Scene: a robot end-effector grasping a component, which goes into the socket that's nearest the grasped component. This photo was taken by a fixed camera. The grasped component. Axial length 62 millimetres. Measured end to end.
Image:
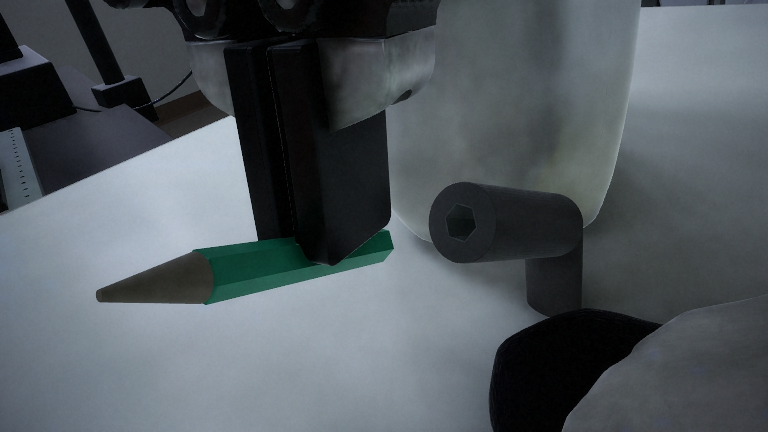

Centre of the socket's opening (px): (460, 222)
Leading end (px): (379, 243)
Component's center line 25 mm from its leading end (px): (304, 257)
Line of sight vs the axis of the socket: 34.7°
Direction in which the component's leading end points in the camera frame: [0.55, -0.06, 0.83]
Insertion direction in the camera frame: [0.69, 0.02, 0.73]
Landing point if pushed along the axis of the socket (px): (429, 242)

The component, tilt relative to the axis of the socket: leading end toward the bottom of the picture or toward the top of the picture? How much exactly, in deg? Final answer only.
5.0° up

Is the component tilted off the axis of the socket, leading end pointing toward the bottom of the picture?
No

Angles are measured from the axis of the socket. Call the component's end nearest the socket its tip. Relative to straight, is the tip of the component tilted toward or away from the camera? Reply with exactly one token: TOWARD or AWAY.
AWAY

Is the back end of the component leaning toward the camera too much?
Yes

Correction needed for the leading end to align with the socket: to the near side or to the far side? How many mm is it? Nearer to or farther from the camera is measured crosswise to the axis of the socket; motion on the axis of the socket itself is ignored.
9.4 mm to the near side

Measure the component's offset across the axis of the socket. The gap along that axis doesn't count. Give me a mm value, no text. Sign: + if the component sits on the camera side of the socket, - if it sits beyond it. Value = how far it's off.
-9.4
